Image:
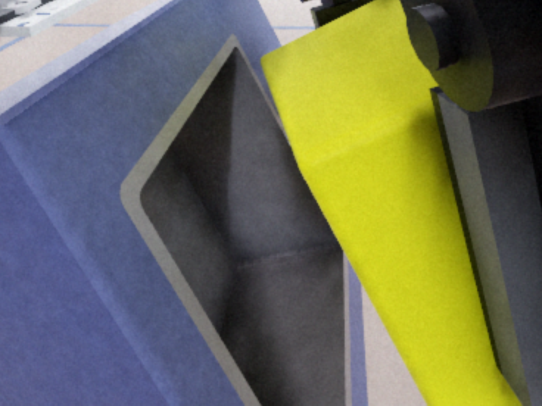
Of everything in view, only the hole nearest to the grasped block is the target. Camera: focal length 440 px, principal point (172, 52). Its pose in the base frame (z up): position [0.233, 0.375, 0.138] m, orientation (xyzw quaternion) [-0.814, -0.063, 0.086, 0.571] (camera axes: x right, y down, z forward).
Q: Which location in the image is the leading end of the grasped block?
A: (338, 220)

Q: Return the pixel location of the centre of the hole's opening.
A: (277, 230)

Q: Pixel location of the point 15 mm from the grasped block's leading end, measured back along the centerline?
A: (427, 184)

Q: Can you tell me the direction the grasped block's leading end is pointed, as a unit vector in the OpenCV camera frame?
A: [-0.87, 0.46, 0.20]

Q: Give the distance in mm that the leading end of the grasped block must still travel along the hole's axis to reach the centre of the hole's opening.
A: 10.8 mm

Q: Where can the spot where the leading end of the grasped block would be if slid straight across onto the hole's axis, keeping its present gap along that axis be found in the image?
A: (337, 217)

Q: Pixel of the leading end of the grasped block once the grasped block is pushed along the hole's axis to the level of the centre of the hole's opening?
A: (278, 233)

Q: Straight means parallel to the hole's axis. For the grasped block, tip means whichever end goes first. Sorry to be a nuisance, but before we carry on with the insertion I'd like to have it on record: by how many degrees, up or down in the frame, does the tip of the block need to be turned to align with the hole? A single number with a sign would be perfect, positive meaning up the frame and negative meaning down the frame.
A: +9°

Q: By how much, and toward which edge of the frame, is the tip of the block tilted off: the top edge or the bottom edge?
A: 9° toward the bottom edge

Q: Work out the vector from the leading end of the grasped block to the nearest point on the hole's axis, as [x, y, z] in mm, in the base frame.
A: [-0.2, 0.2, 0.4]

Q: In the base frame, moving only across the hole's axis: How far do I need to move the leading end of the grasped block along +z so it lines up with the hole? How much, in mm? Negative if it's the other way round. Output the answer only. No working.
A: 0.4

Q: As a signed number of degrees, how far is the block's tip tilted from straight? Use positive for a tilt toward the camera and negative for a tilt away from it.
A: +12°

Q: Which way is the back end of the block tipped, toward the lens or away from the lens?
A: Away from the lens

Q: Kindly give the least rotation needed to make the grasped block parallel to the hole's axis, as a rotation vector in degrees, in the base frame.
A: [7, -1, -14]

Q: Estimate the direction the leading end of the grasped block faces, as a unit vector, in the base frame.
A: [-0.89, -0.15, -0.44]
